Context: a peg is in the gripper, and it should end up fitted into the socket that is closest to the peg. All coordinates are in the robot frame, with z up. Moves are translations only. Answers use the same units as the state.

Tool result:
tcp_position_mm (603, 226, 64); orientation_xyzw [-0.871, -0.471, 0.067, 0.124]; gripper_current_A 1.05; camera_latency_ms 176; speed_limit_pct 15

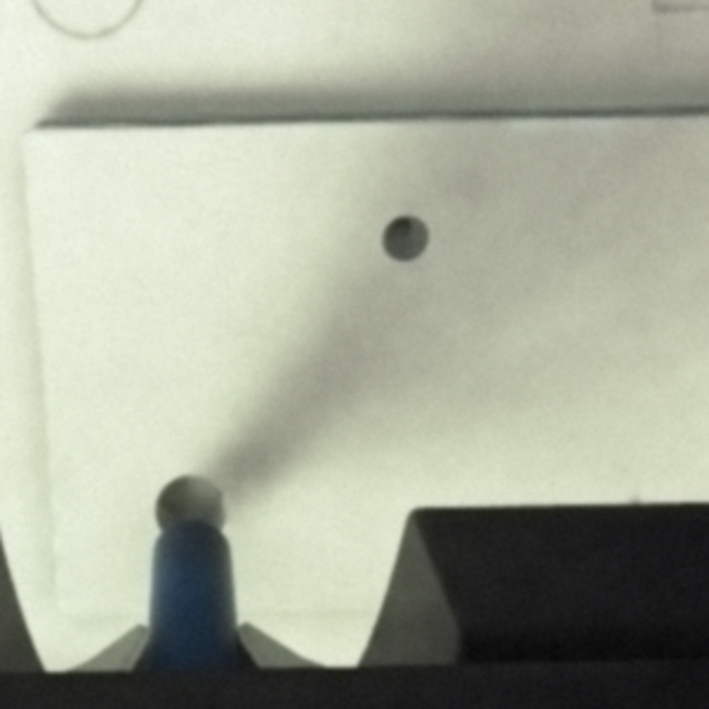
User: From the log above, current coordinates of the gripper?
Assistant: (603, 226, 64)
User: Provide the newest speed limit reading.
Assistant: 15%
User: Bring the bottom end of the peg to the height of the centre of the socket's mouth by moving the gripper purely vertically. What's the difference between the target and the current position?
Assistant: (0, 0, -15)
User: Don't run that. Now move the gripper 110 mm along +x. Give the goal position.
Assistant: (713, 226, 64)
